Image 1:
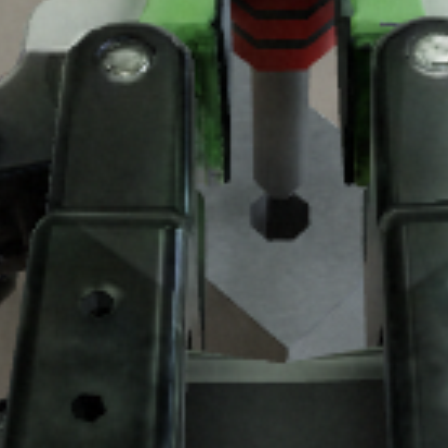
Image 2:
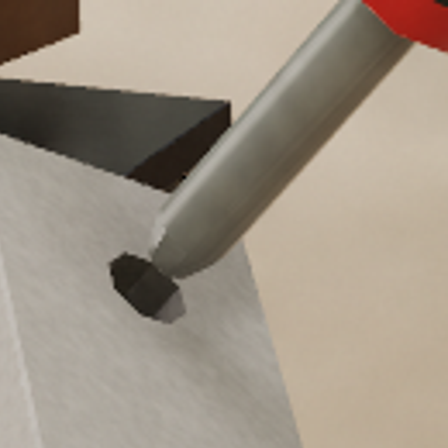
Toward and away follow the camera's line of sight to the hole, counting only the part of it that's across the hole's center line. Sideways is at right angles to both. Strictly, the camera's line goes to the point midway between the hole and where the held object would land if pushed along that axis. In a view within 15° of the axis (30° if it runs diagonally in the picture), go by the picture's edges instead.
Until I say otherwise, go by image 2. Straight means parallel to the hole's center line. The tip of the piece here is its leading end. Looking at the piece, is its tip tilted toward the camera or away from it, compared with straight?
away
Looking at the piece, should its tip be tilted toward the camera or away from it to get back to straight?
toward
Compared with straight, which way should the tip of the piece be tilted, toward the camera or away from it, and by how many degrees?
Toward the camera, 3°
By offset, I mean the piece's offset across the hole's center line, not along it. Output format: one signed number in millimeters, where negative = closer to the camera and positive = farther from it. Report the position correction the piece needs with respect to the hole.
2.3
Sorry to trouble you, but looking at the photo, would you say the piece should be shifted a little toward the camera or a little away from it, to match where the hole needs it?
away
